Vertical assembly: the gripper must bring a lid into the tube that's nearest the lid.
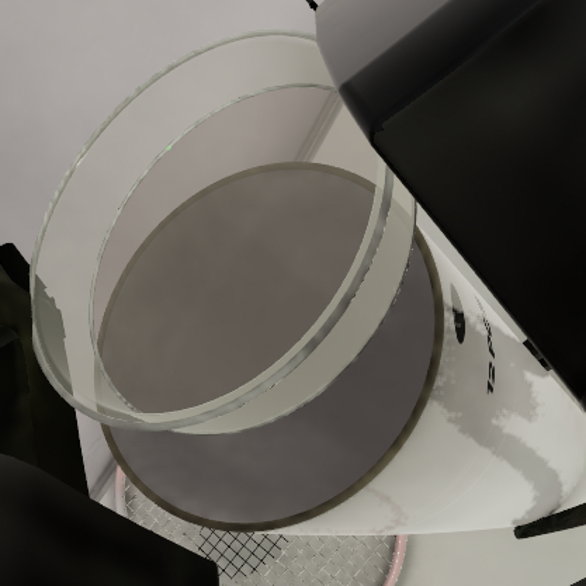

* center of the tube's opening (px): (248, 336)
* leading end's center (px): (235, 246)
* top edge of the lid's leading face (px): (333, 87)
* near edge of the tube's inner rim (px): (403, 427)
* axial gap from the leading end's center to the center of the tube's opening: 10.8 mm
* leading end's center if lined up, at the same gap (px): (212, 318)
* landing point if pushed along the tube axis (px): (268, 268)
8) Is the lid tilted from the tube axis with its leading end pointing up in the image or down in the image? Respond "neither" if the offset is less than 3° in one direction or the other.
neither
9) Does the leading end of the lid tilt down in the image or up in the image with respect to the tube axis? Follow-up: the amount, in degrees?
down, 1.4°
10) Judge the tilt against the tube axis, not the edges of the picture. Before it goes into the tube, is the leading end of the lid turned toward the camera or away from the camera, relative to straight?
toward
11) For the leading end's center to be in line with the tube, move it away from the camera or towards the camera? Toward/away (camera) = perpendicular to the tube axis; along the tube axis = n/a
towards
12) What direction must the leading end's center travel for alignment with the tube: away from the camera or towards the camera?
towards
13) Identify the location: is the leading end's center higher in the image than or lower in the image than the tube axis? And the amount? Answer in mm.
higher, 11.5 mm
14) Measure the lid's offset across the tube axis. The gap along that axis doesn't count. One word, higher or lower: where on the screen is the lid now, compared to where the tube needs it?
higher
